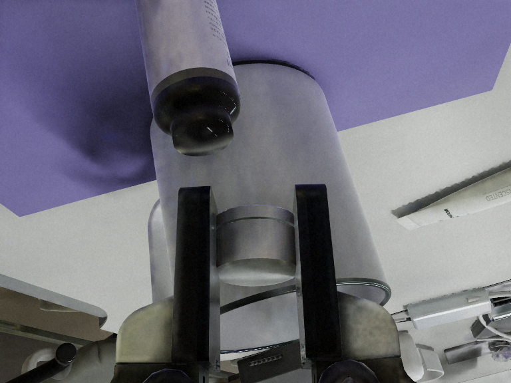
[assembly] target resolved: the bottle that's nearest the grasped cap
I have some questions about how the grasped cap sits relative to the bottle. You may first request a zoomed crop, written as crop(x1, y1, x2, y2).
crop(110, 70, 380, 340)
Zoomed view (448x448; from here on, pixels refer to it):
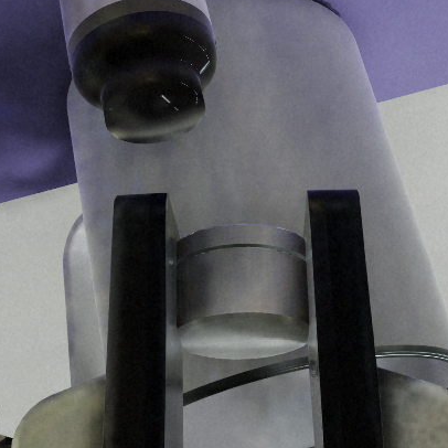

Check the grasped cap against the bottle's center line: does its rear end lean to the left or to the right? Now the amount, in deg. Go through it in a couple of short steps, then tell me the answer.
Leading end at [240, 253]
10 mm back along its center line: [242, 316]
If it were straight, that would be at [254, 314]
The difference has a component of 12.1 px to the left
At about 6.85 px/mm, that's 12.1 / 6.85 = 1.8 mm
Its rear end leans asin(1.8 / 10) = 10° that way, so its leading end points to the right
=> 10° left

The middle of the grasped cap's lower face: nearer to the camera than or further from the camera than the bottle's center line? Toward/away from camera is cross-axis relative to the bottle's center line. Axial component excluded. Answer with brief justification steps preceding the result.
Leading end at [240, 253], bottle at [155, 115]
Gap along the axis ≈ 24.1 mm
Pushed straight on, it lands at [209, 121]
Its miss has a component of 17.1 px further from the camera
Scale that way ≈ 3.42 px/mm
Offset = 17.1 / 3.42 = 5.0 mm
=> further

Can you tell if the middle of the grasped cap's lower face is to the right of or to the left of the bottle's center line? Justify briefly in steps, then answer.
Leading end at [240, 253], bottle at [155, 115]
Gap along the axis ≈ 24.1 mm
Pushed straight on, it lands at [209, 121]
Its miss has a component of 51.4 px to the right
Scale that way ≈ 6.23 px/mm
Offset = 51.4 / 6.23 = 8.3 mm
=> right
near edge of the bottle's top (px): [147, 86]
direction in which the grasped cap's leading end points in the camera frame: [-0.03, -0.89, 0.46]
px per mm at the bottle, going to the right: 6.3
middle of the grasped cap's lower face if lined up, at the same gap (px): [182, 251]
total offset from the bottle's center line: 9.6 mm
